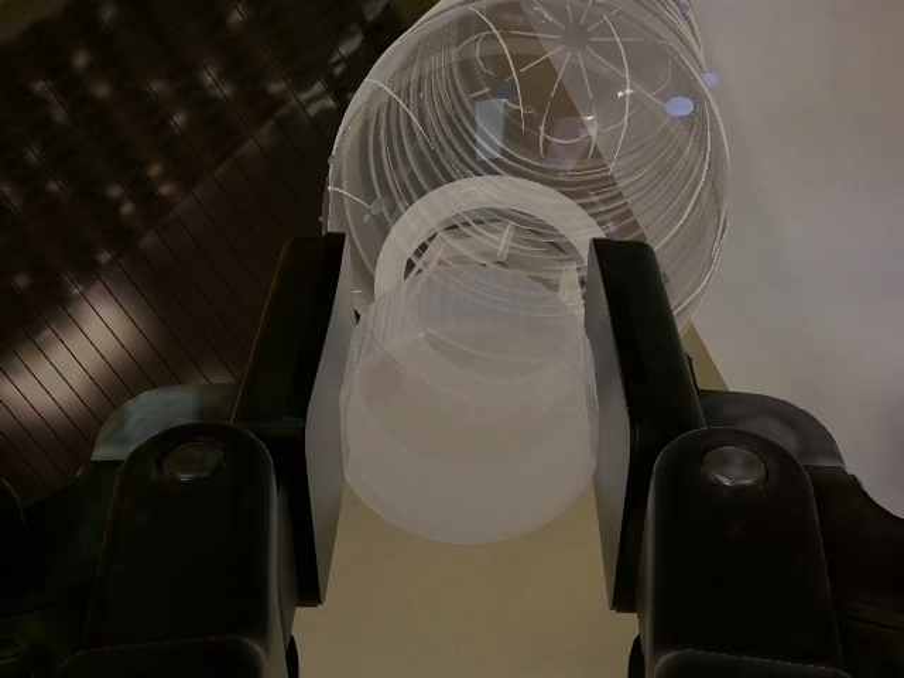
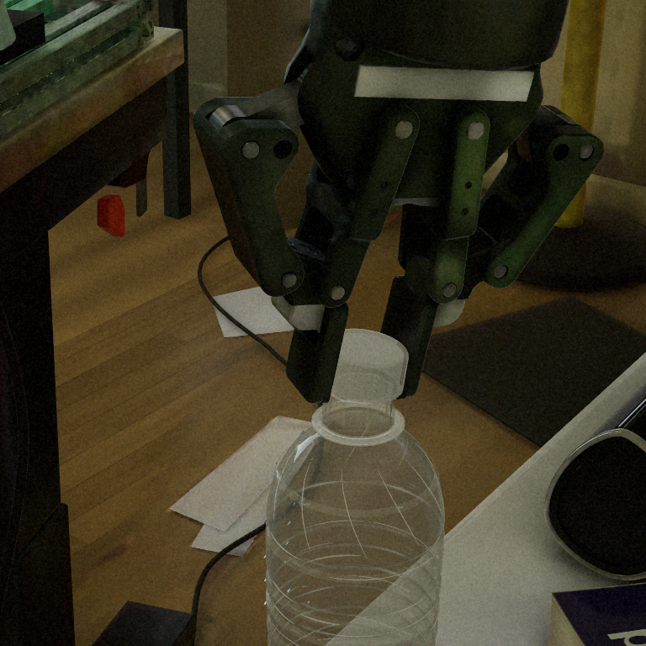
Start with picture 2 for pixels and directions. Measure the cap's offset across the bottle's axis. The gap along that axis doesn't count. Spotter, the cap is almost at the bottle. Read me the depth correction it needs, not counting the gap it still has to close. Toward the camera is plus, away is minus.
-3.0 mm

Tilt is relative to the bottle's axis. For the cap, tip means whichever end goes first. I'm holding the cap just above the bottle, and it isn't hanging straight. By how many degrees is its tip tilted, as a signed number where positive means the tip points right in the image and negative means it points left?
-8°

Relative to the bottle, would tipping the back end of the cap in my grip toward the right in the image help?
No
